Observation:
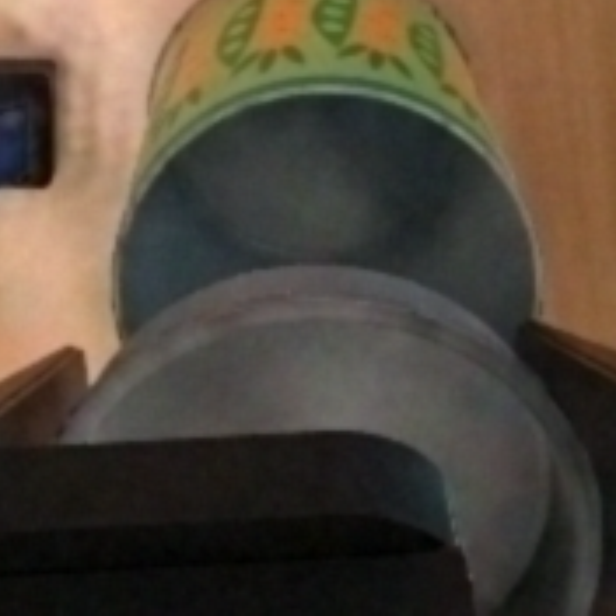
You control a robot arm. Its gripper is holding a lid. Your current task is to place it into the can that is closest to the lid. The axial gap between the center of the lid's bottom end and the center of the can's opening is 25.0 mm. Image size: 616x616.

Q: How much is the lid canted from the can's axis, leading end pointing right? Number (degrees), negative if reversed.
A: -0.9
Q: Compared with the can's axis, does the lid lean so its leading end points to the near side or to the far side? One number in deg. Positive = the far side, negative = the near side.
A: -2.8
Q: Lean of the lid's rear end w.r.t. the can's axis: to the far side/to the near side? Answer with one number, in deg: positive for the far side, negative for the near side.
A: 2.8
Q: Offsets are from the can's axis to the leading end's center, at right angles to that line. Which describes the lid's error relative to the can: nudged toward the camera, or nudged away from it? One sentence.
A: It's nudged away from the camera.
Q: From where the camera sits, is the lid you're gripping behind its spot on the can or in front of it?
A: Behind
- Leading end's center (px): (312, 477)
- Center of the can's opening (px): (326, 289)
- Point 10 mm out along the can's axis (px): (330, 337)
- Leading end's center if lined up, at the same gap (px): (337, 424)
